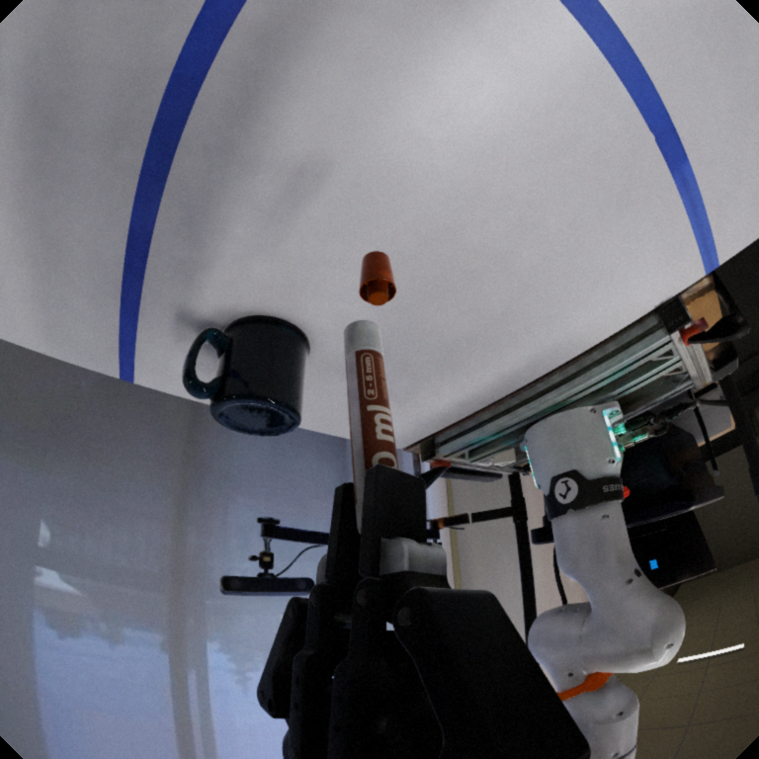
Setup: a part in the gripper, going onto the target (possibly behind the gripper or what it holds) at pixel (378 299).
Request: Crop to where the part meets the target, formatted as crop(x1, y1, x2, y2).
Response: crop(290, 240, 440, 390)
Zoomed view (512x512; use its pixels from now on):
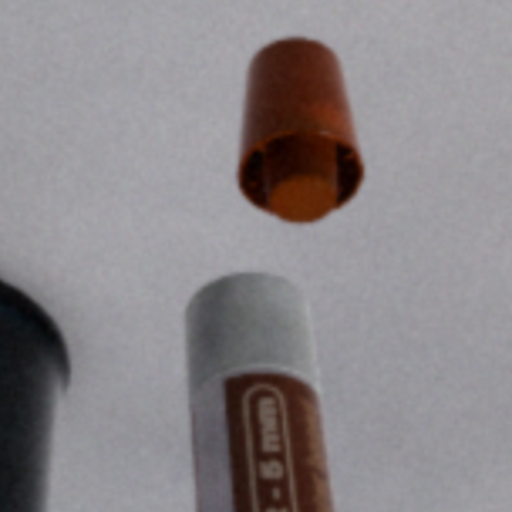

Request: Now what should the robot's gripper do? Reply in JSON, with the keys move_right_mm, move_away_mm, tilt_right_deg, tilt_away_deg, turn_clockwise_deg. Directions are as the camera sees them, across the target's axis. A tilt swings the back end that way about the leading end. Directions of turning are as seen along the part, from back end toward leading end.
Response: {"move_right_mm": 8.3, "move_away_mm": -8.5, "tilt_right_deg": -3, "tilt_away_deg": 3, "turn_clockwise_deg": 0}
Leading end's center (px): (246, 314)
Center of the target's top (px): (302, 202)
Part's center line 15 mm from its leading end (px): (254, 399)
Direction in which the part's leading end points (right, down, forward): [-0.10, -0.82, 0.56]
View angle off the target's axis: 46°
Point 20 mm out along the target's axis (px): (308, 313)
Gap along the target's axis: 13 mm
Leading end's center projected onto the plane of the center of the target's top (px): (245, 245)
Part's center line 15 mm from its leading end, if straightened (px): (248, 403)
